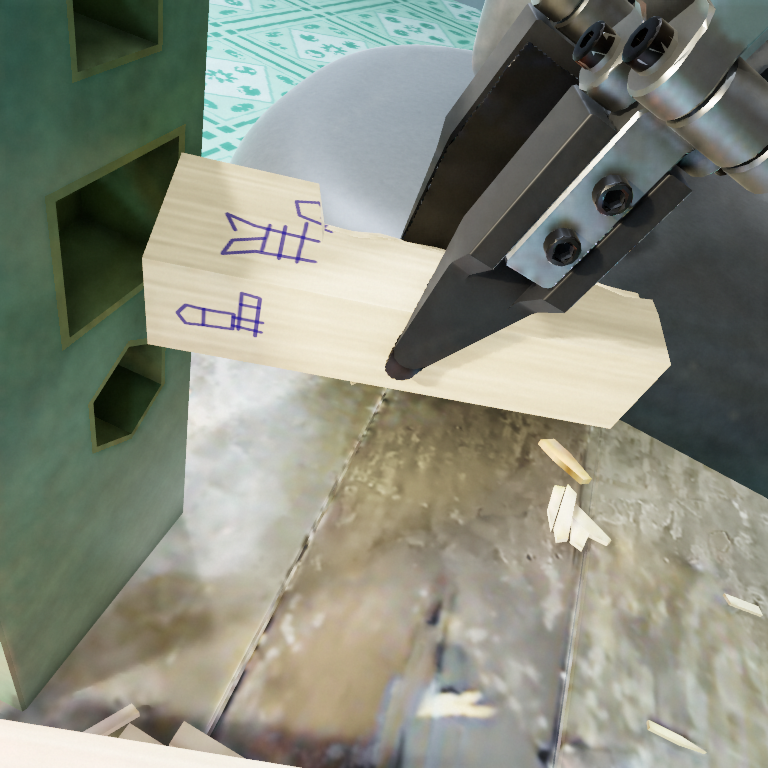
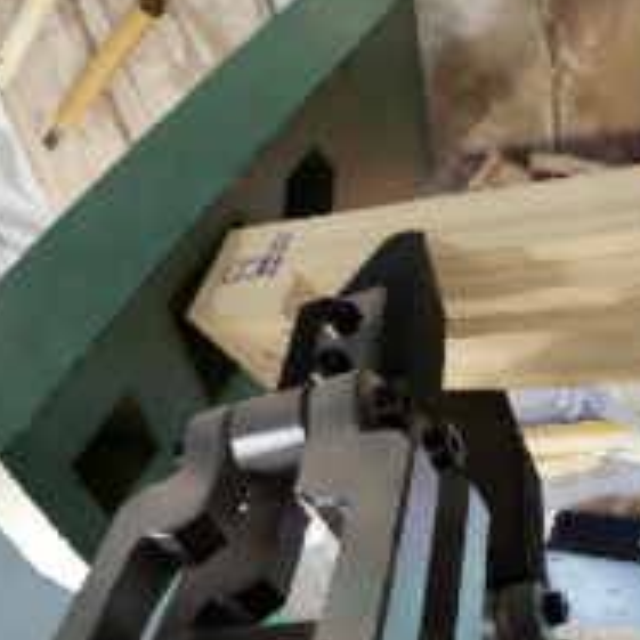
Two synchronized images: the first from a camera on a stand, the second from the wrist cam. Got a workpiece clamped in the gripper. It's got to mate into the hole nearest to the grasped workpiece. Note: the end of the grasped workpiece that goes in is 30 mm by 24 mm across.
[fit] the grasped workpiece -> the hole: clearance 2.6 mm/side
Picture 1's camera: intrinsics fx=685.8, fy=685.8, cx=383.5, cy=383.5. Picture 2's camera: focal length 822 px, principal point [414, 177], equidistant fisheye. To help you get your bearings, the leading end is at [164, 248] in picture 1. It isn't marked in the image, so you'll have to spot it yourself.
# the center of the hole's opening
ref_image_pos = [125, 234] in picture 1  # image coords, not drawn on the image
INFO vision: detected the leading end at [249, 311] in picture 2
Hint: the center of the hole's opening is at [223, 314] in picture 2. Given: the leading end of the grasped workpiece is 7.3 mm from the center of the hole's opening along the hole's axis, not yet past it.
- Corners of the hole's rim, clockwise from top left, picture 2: [237, 219], [270, 322], [212, 405], [167, 304]
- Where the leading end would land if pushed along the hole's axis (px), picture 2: [223, 304]
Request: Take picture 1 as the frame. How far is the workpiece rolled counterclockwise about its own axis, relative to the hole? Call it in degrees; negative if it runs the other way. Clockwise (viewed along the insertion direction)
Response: 11
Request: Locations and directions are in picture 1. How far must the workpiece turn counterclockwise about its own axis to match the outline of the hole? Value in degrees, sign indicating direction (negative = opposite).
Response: -11
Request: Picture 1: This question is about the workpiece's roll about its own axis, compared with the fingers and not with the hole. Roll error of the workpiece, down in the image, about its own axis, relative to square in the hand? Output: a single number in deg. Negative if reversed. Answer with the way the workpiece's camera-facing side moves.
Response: 11
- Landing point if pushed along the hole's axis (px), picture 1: [132, 234]
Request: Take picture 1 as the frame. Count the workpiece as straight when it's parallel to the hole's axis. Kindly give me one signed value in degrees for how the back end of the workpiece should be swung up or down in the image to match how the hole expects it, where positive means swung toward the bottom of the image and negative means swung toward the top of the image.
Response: +12°
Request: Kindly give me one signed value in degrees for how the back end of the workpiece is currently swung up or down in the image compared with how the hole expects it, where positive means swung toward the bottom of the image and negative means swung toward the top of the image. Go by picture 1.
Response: -12°
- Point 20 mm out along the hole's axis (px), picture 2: [296, 334]
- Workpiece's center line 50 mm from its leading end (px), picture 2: [432, 298]
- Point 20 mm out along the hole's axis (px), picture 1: [215, 272]
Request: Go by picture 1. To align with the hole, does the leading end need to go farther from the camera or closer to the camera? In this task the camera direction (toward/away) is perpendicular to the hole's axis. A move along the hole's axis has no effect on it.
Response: Closer
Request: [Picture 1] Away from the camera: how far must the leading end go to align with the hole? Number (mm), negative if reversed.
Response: -3
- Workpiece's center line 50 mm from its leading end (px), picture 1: [408, 298]
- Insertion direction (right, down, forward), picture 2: [-0.92, -0.15, 0.37]
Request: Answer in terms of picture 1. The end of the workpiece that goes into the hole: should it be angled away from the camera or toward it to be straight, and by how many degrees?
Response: Away from the camera, 17°
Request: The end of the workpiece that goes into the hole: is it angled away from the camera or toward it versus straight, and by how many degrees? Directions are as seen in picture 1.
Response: Toward the camera, 17°
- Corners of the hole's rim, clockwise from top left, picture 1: [55, 201], [179, 135], [175, 257], [69, 337]
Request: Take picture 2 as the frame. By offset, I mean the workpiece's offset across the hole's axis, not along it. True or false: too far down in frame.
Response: False
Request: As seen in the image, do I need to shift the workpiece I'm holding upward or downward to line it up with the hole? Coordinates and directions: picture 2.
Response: downward
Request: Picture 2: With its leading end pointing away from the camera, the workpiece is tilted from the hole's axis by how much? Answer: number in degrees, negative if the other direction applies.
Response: 16
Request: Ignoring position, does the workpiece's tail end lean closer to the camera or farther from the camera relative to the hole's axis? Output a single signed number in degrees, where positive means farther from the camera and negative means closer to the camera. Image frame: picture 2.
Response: -16
